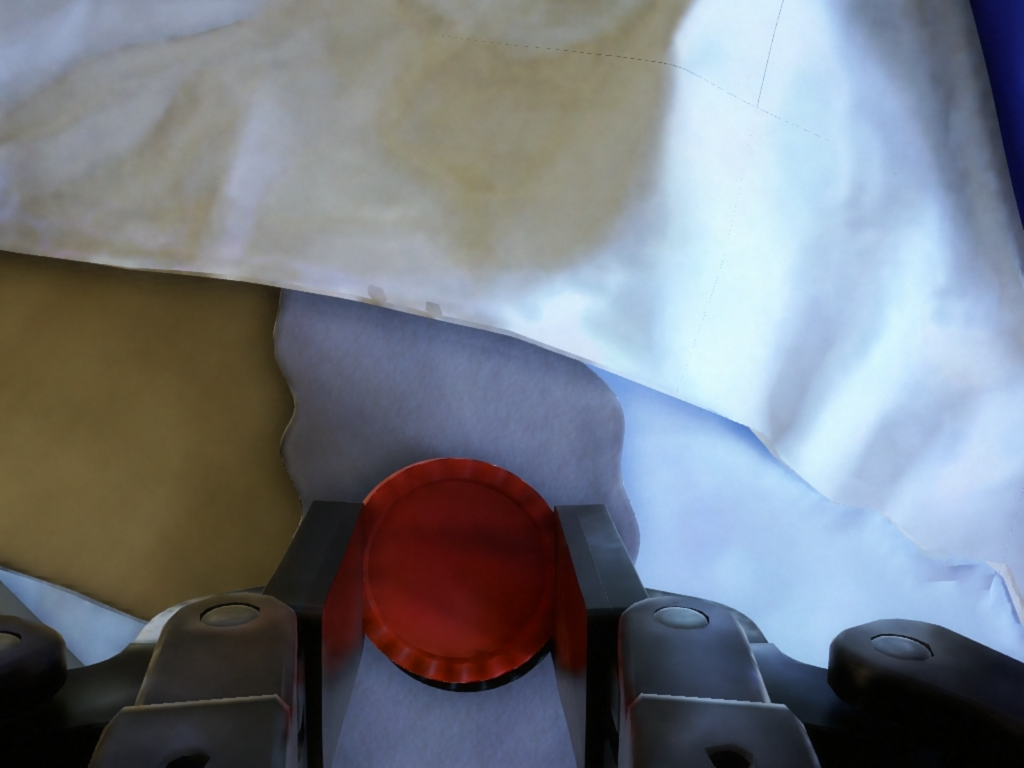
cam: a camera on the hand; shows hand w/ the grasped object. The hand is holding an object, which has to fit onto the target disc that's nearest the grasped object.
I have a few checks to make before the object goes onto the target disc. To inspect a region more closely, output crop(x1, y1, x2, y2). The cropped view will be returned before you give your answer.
crop(230, 258, 740, 768)
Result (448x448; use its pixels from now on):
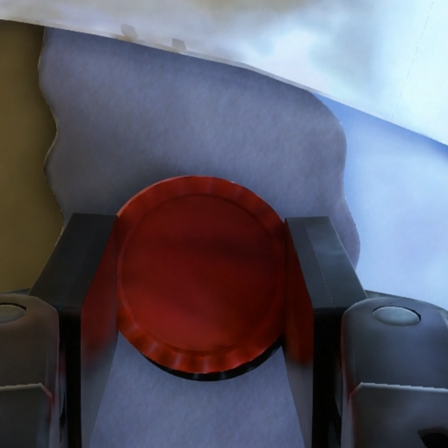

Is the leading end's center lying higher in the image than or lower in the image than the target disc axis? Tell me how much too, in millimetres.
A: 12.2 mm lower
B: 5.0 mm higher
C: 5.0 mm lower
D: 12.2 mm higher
B

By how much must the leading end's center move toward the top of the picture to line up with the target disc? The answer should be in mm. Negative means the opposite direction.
-5.0
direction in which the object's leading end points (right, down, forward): [-0.05, 0.04, 1.00]
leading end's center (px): [196, 269]
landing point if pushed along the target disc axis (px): [196, 263]

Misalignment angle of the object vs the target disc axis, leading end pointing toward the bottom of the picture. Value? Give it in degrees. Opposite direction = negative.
5

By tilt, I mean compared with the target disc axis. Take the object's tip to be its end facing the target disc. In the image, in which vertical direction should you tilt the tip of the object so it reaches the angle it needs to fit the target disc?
Up
